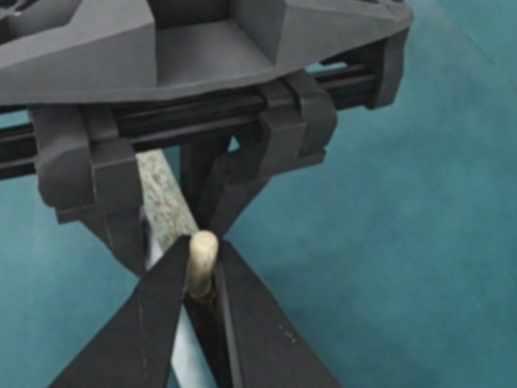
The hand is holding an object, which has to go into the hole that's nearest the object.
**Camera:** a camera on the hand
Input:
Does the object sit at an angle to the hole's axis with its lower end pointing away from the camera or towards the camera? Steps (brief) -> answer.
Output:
Lower end at (197, 289)
20 mm back along its center line: (203, 248)
If it were straight, that would be at (203, 254)
The difference has a component of 5.4 px away from the camera
At about 2.76 px/mm, that's 5.4 / 2.76 = 2.0 mm
Its rear end leans asin(2.0 / 20) = 6° that way, so its lower end points towards the camera
So: towards
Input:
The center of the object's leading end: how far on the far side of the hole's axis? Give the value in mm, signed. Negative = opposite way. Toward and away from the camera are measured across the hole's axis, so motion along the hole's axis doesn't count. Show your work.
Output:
Lower end at (197, 289), hole at (203, 293)
Gap along the axis ≈ 1.5 mm
Pushed straight in, it lands at (196, 291)
Its miss has a component of 0.0 px away from the camera
Scale that way ≈ 2.61 px/mm
Offset = 0.0 / 2.61 = 0.0 mm
So: 0.0
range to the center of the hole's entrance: 16.8 cm
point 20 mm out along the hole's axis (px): (210, 258)
